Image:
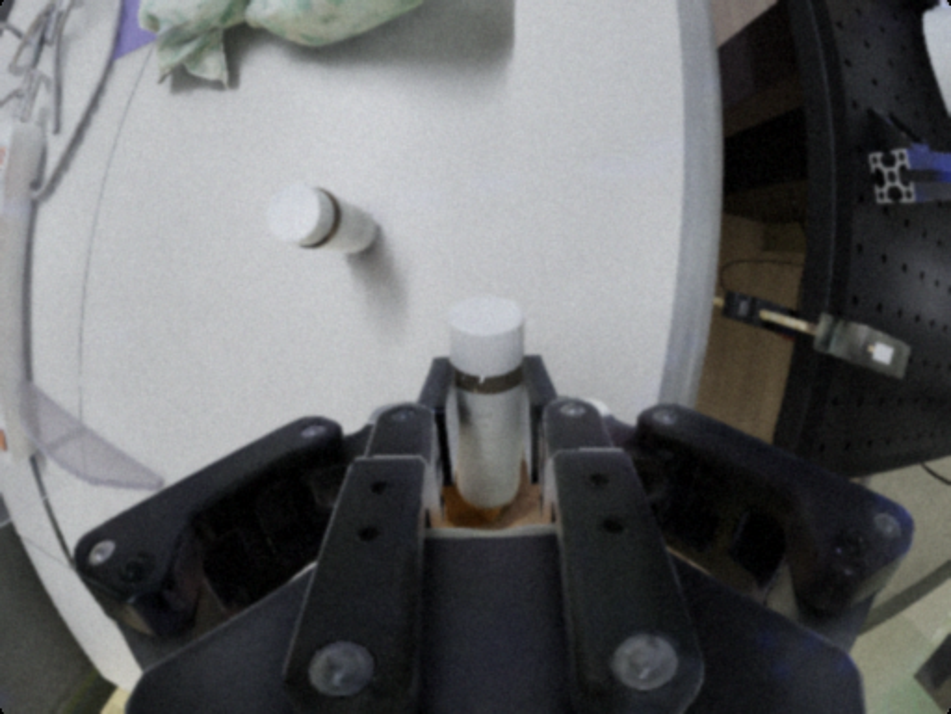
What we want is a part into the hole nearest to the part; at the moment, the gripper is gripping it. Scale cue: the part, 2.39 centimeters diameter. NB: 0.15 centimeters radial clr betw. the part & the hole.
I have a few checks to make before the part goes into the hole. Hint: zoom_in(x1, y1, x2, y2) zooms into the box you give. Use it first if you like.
zoom_in(320, 300, 640, 620)
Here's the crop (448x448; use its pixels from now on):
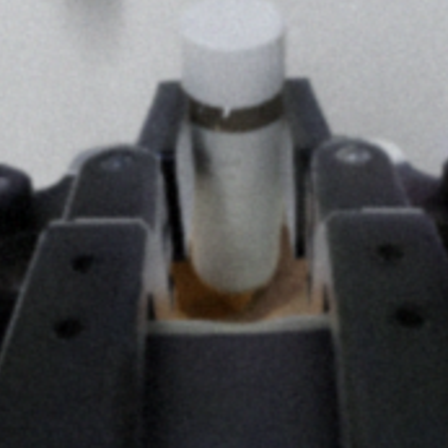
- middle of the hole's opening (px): (208, 277)
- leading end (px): (235, 262)
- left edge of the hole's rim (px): (161, 275)
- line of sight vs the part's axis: 36 degrees
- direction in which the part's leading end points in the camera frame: [0.03, 0.81, 0.59]
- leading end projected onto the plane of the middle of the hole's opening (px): (235, 266)
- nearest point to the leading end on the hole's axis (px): (208, 273)
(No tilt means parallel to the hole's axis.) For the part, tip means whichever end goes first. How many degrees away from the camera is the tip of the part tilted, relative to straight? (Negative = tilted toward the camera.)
-4°
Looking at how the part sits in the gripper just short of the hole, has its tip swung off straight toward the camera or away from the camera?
Its tip has swung 4° toward the camera.
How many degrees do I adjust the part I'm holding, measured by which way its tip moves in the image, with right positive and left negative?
-2°
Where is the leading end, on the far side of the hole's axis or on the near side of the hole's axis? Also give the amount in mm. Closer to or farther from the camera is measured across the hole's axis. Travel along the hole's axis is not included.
3.9 mm to the far side
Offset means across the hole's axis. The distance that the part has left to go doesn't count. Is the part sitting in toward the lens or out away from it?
out
